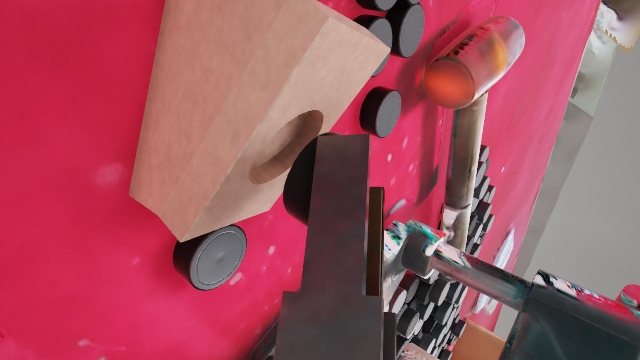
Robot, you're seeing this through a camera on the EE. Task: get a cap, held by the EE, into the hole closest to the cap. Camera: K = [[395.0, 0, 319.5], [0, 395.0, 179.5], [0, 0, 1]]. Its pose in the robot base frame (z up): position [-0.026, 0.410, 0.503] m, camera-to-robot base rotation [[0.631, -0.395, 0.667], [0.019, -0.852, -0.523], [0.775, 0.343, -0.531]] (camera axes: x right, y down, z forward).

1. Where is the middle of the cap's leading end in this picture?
[312, 173]
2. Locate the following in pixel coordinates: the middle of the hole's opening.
[287, 148]
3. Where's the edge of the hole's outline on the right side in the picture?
[322, 113]
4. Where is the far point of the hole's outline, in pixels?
[298, 159]
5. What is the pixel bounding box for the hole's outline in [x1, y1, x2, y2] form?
[248, 109, 323, 184]
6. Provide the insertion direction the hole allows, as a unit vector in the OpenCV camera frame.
[-0.69, -0.69, 0.24]
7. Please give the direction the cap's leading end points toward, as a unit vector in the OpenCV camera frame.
[-0.79, -0.45, 0.42]
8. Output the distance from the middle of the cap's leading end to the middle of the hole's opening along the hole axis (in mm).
14
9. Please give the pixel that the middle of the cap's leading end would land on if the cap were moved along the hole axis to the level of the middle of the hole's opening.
[287, 148]
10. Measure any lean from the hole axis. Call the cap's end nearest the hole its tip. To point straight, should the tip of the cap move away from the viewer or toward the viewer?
toward
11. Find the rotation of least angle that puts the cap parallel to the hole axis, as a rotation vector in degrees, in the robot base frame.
[18, -2, -1]
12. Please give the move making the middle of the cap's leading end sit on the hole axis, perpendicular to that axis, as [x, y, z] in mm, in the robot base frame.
[0.1, -0.2, -0.1]
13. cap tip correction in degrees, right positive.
14
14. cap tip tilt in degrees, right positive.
-14
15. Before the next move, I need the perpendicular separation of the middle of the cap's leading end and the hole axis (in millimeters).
0
